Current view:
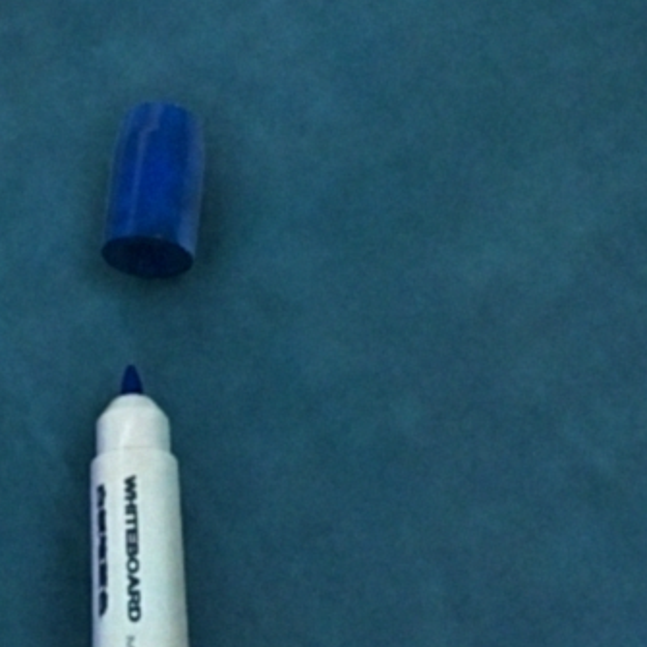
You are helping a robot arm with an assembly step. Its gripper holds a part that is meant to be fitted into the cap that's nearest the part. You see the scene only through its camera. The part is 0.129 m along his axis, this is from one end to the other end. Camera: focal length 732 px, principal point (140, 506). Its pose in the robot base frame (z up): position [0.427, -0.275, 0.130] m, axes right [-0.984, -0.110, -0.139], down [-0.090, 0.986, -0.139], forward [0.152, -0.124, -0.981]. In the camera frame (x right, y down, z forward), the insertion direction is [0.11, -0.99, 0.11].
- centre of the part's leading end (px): (130, 367)
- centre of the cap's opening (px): (147, 259)
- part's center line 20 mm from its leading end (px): (134, 464)
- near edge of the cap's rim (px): (149, 243)
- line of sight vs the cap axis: 65 degrees
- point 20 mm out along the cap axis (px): (136, 353)
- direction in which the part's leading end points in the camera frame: [-0.04, -0.93, 0.36]
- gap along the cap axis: 25.6 mm
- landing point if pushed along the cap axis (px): (145, 240)

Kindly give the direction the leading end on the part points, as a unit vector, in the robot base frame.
[0.17, -0.96, -0.22]

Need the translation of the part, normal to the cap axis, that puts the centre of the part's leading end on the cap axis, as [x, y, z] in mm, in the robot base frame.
[0.7, -0.1, -8.2]

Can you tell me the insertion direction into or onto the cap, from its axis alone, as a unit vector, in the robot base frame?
[0.00, -1.00, 0.01]

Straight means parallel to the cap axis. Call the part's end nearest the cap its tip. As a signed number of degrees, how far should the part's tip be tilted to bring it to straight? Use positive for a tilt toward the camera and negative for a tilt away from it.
+15°

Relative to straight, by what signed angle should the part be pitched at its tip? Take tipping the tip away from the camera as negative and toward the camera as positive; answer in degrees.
+15°

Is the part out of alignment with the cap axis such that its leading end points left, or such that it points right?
left

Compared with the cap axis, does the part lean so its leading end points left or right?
left

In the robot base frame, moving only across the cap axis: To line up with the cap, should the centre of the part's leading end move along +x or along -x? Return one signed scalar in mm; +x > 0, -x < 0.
+0.7

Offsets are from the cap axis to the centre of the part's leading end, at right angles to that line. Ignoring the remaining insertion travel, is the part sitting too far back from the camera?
No.

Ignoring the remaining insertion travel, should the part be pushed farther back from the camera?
Yes.
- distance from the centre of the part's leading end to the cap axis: 8.2 mm
